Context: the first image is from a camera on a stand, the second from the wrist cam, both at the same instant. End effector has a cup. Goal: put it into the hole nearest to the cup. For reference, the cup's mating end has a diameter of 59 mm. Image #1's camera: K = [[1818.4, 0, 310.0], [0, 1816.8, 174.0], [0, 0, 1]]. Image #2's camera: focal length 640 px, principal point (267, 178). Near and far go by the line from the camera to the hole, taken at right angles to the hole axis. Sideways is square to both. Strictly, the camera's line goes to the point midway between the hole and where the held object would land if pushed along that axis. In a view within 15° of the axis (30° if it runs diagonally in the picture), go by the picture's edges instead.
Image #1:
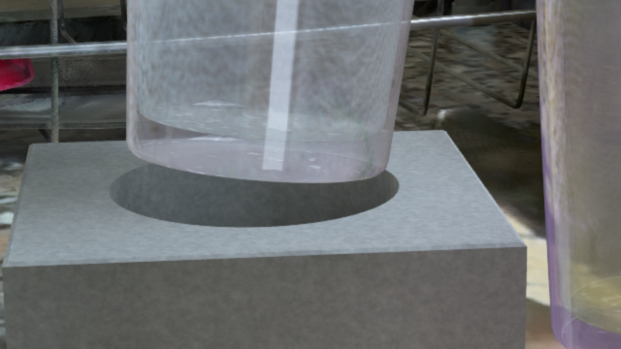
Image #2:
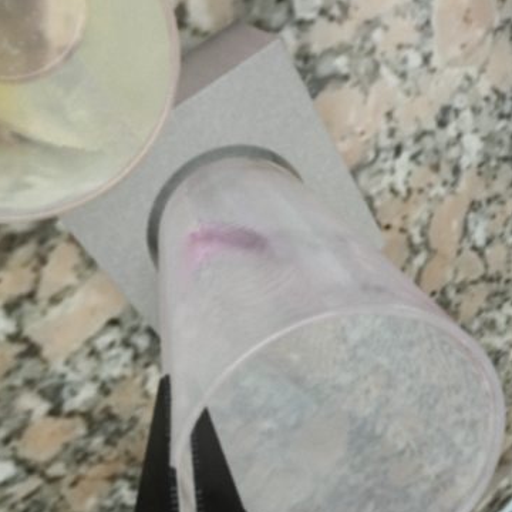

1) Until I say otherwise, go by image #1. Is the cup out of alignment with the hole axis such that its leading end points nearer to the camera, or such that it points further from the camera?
Nearer
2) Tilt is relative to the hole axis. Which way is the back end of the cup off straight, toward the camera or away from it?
Away from the camera, by 6.1°.
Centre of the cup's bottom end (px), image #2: (237, 230)
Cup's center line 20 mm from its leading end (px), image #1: (264, 67)
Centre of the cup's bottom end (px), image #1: (256, 162)
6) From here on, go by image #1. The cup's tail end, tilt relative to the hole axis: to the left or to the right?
Right
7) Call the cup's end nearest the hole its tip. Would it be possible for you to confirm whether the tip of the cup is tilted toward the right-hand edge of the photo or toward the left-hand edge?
It is tilted toward the left-hand edge.
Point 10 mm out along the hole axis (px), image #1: (253, 139)
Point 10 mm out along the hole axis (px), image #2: (241, 238)
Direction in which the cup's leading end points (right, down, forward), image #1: [-0.09, 0.98, 0.15]
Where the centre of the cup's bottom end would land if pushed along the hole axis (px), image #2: (232, 224)
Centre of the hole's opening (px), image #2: (232, 226)
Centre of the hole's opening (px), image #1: (254, 185)
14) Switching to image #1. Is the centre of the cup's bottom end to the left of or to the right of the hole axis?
Right
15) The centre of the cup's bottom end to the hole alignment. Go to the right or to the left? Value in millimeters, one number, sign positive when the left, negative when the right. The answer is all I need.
+1
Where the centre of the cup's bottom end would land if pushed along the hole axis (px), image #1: (257, 186)
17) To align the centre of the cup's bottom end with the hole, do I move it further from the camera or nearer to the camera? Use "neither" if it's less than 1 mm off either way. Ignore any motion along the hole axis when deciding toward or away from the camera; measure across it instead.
neither
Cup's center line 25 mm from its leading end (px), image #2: (252, 261)
